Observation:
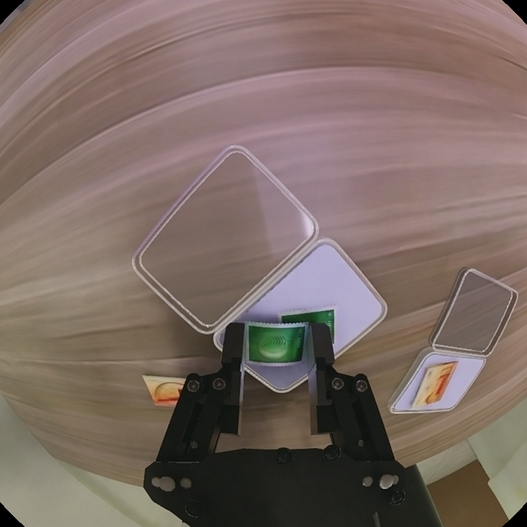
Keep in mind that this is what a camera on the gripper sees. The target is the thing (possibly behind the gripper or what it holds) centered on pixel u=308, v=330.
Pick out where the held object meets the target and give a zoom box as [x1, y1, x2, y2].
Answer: [170, 260, 370, 460]
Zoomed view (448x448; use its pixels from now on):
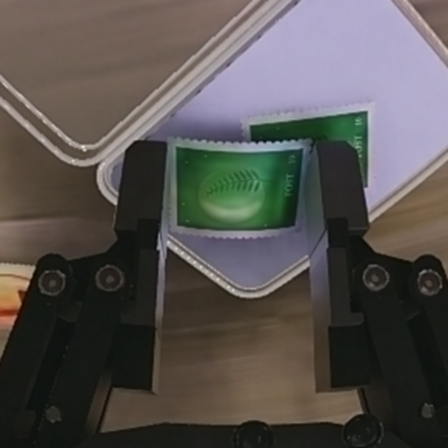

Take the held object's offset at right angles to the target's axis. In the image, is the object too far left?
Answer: Yes

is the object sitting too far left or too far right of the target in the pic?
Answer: too far left

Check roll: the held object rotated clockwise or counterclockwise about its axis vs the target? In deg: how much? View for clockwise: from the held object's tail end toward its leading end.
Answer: clockwise, 8 deg

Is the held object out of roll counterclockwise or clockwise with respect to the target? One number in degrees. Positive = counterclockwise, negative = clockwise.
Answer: -8

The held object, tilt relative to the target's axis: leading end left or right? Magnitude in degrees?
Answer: 0 deg
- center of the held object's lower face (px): (237, 187)
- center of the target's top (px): (311, 158)
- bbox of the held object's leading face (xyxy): [167, 135, 312, 231]
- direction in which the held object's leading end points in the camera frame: [0.02, -0.26, 0.97]
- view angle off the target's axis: 32 deg
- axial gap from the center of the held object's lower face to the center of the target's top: 6.7 mm
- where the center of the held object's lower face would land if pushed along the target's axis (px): (237, 171)
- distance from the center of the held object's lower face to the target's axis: 17.0 mm
